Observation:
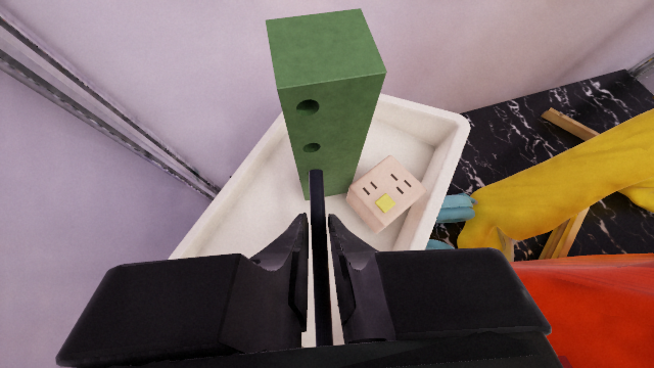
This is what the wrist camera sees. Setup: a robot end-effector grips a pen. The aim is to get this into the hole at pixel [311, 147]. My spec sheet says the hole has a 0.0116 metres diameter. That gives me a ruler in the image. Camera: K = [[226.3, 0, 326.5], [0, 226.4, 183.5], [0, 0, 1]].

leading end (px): [315, 171]
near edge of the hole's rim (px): [310, 143]
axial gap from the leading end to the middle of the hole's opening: 9.3 mm
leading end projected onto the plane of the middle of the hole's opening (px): [313, 159]
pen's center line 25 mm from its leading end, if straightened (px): [323, 205]
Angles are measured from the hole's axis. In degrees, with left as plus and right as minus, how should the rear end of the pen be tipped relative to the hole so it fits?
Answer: -9°
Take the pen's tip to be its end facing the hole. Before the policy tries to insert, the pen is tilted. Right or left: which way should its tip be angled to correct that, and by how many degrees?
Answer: Left, 9 degrees
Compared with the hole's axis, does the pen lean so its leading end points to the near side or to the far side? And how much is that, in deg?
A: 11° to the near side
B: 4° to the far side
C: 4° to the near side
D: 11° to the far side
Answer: C
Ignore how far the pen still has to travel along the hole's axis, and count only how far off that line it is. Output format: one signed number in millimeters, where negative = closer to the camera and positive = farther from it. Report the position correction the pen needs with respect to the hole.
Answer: -16.4
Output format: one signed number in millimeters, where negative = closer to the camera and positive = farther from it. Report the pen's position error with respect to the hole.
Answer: 16.4
